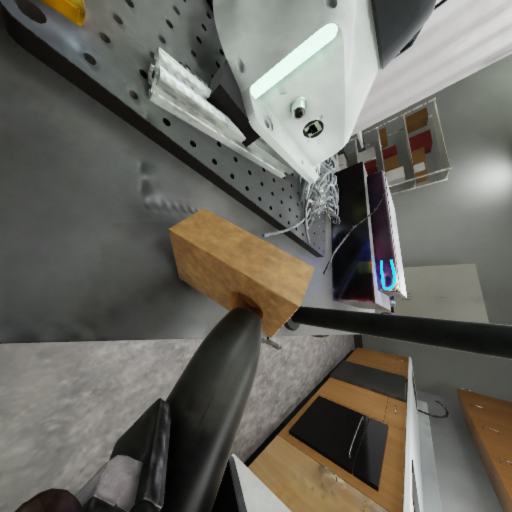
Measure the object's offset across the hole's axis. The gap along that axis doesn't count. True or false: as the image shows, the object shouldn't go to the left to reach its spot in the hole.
False
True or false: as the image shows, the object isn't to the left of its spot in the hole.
True
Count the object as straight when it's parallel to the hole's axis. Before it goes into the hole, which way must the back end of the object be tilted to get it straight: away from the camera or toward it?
The back end must be tilted 2° away from the camera.
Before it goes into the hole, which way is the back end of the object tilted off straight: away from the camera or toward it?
The back end is tilted 2° toward the camera.
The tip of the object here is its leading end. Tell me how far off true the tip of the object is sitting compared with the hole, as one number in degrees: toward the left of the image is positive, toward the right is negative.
7°
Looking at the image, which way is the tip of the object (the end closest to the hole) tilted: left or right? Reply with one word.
left
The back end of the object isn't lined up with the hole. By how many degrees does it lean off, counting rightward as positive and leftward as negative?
+7°
